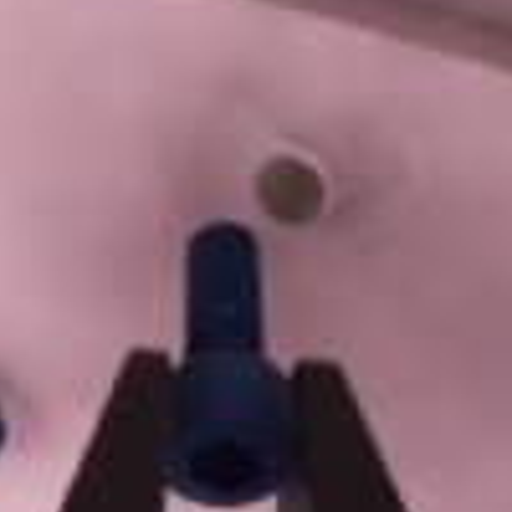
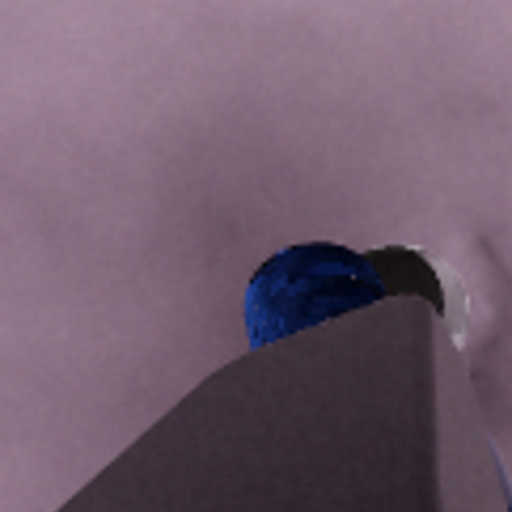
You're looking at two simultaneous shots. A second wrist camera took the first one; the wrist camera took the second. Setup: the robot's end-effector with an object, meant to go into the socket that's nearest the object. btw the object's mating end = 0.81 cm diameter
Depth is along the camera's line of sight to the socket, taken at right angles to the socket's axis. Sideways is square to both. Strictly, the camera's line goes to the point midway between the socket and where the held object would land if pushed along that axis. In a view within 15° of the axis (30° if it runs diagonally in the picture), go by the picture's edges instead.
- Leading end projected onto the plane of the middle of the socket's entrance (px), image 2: [308, 292]
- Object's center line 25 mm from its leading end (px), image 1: [226, 437]
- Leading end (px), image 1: [222, 245]
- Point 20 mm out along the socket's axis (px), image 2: [427, 344]
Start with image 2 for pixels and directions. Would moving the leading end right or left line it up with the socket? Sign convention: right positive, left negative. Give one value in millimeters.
5.5
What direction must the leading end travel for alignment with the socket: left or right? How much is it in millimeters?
Right, 5.5 mm
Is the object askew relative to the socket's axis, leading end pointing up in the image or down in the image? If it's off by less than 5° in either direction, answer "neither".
Up
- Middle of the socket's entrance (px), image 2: [396, 317]
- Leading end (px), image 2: [312, 300]
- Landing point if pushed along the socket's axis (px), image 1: [251, 207]
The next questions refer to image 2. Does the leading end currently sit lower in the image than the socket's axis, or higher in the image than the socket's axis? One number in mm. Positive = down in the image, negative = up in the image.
-1.6
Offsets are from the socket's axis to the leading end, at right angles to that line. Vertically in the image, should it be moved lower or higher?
Lower
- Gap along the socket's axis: 9.0 mm
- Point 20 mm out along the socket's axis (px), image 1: [225, 284]
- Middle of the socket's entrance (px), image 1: [289, 191]
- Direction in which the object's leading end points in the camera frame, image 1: [-0.02, -0.50, 0.86]
